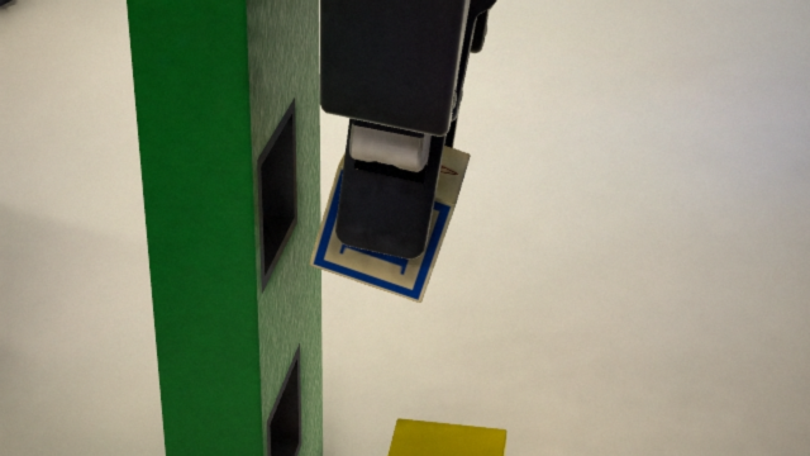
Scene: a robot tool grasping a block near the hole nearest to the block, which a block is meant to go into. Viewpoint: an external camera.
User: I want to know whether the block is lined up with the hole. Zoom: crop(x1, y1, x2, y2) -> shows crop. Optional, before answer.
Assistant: crop(210, 80, 500, 370)
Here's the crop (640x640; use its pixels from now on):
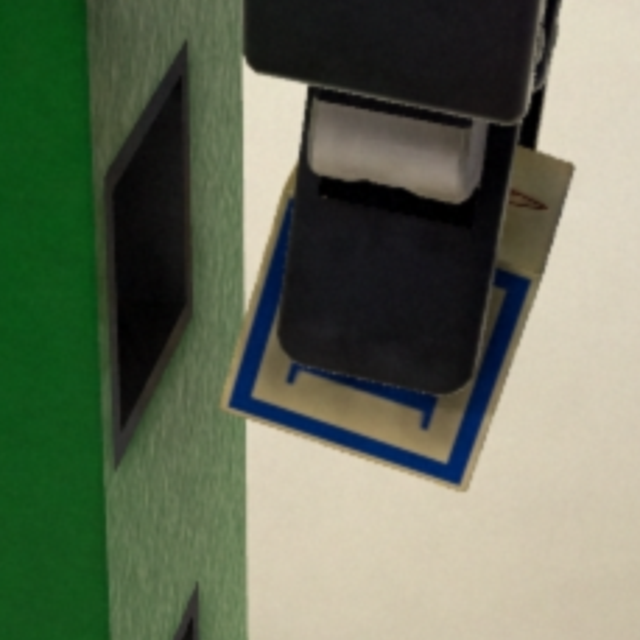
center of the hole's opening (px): (151, 251)
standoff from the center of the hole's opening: 13.4 mm
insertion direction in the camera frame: [-0.99, -0.10, 0.13]

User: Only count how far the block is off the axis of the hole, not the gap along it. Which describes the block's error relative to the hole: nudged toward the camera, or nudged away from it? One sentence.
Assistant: It's nudged away from the camera.

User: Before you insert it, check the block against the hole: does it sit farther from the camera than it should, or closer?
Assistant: Farther
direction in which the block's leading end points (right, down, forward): [-0.95, -0.32, 0.01]

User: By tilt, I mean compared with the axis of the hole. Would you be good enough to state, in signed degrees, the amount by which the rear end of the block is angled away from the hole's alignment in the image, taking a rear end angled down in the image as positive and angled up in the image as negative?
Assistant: +13°

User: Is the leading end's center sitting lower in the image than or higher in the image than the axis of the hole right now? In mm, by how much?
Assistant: higher, 2.3 mm

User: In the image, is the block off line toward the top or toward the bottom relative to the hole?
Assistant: Toward the top
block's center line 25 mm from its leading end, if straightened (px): (495, 264)

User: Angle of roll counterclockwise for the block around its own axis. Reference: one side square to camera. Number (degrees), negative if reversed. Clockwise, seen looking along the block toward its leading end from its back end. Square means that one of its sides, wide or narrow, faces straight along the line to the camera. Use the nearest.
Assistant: 28

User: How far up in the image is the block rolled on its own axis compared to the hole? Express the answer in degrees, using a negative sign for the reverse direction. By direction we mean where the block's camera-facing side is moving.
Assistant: 2
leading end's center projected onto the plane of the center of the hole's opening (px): (164, 231)
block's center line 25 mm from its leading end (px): (485, 313)

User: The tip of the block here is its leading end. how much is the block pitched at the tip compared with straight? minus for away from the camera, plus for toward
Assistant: +6°

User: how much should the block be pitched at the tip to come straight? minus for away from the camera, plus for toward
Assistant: -6°
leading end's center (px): (278, 243)
